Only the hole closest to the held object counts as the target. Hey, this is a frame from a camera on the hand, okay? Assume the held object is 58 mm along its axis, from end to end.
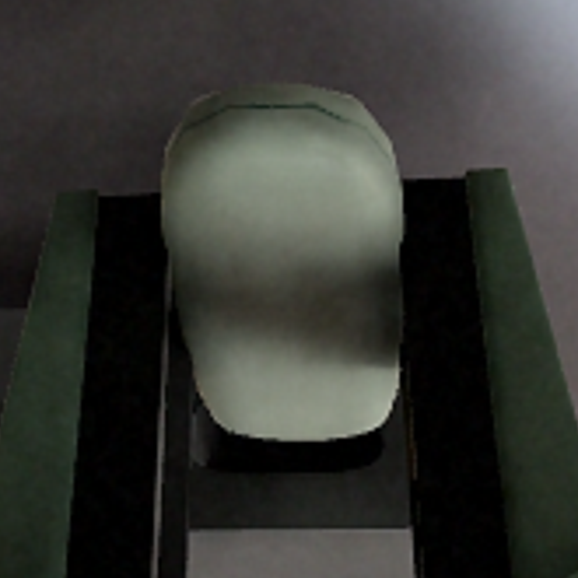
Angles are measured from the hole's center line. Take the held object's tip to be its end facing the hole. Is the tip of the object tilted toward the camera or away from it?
away
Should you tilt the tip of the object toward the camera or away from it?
toward
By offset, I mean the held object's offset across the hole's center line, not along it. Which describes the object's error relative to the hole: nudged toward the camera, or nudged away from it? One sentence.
It's nudged toward the camera.
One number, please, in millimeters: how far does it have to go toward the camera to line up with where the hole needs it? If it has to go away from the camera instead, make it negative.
-4.3 mm
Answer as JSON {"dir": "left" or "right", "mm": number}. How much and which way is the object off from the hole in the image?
{"dir": "right", "mm": 2.2}
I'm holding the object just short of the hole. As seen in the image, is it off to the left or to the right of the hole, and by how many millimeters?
To the right, 2.2 mm
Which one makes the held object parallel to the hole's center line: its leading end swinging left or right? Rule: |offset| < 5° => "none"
none
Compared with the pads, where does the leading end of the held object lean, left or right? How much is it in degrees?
0°
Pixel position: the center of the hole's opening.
[287, 431]
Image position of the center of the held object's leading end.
[304, 427]
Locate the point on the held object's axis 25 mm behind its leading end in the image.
[292, 314]
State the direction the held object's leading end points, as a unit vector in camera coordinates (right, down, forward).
[0.01, 0.51, 0.86]
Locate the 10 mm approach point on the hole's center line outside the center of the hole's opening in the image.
[282, 386]
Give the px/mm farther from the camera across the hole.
6.1
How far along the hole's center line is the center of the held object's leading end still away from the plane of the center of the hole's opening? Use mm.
6.6 mm
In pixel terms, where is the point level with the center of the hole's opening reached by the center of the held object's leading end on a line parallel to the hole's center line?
[307, 455]
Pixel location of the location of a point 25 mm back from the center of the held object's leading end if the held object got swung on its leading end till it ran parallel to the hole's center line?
[290, 301]
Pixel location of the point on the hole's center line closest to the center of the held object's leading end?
[284, 402]
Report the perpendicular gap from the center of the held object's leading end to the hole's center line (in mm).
4.8
